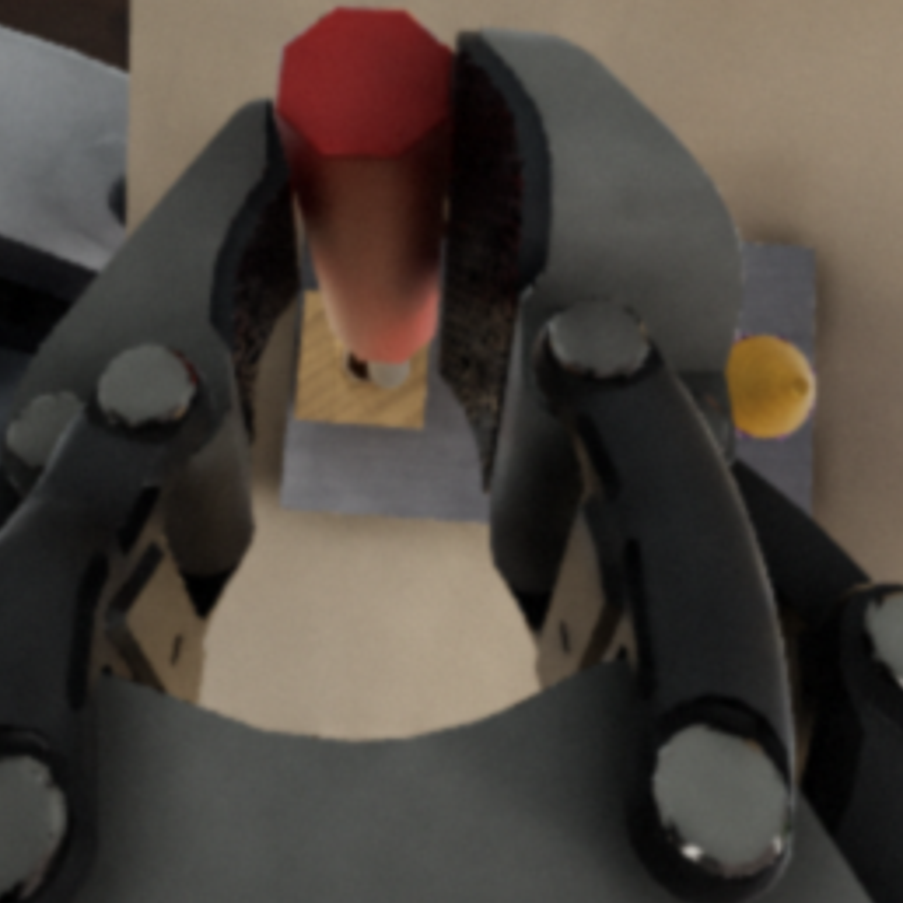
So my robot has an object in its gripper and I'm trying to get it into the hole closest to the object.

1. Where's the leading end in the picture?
(388, 369)
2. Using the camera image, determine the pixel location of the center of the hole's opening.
(363, 359)
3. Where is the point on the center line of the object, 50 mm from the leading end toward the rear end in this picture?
(382, 295)
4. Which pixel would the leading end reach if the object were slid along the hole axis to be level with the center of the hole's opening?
(388, 370)
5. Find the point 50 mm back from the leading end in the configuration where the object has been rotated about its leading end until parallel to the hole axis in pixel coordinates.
(388, 367)
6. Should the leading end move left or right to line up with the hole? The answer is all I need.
left
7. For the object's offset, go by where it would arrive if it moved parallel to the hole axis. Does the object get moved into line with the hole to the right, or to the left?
left
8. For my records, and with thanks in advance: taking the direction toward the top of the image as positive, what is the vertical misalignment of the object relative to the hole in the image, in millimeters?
-3 mm
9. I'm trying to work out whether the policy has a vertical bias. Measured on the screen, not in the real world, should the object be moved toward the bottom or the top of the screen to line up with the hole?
Top
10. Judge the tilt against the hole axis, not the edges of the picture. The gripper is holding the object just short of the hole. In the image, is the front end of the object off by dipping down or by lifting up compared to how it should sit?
down
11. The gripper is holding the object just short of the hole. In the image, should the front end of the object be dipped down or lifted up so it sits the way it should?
up
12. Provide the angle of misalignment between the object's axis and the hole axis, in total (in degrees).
14 degrees
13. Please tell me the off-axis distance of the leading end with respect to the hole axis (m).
0.006 m
